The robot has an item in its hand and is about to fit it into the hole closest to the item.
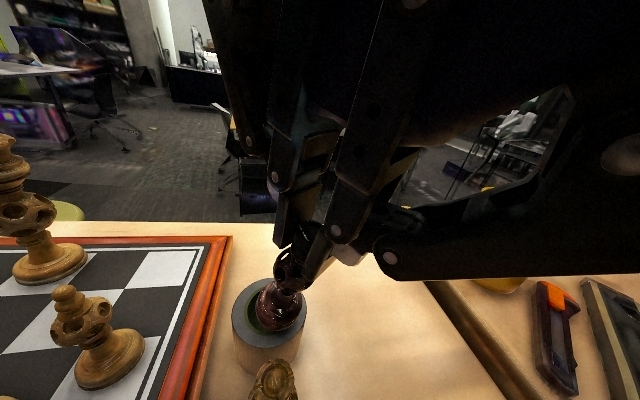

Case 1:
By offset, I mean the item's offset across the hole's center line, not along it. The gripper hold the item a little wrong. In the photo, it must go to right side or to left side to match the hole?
Left side

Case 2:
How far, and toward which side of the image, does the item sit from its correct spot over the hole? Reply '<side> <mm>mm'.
right 5mm

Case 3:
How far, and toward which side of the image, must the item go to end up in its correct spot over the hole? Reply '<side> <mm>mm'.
left 5mm

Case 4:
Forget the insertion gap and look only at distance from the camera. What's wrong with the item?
Too close to the camera.

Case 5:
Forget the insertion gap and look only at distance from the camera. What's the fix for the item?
Move it away from the camera.

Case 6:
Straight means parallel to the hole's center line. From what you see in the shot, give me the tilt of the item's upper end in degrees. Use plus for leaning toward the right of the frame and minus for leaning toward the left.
9.0°

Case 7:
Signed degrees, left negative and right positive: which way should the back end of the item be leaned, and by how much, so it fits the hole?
-9.0°

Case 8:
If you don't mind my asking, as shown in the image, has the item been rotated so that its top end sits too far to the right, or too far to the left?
Its top end sits 9.0° too far to the right.

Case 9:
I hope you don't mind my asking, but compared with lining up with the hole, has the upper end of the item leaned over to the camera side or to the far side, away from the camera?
Camera side
